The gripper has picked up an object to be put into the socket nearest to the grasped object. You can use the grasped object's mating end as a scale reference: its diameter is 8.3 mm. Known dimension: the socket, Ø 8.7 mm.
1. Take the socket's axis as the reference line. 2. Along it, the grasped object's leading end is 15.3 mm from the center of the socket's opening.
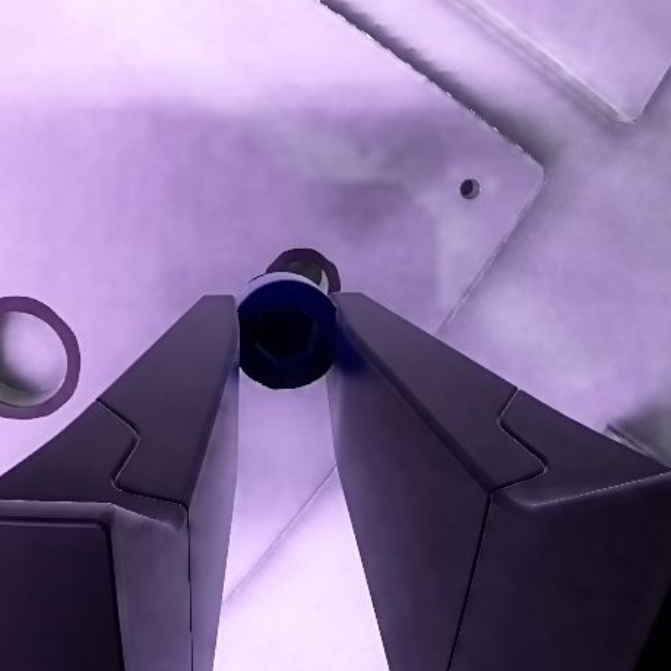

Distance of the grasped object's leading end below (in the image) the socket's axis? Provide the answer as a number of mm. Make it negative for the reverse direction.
-1.5
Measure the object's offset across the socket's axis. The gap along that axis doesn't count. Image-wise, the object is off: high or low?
High
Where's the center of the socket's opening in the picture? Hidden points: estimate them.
(301, 287)
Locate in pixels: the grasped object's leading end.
(269, 301)
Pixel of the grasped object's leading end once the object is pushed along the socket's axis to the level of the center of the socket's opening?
(264, 278)
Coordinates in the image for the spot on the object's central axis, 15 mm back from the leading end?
(277, 317)
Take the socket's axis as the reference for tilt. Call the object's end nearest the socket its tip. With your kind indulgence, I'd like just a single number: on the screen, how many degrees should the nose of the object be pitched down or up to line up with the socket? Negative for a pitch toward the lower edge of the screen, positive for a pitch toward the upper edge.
+6°
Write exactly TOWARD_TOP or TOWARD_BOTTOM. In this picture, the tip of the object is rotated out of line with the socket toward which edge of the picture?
TOWARD_BOTTOM
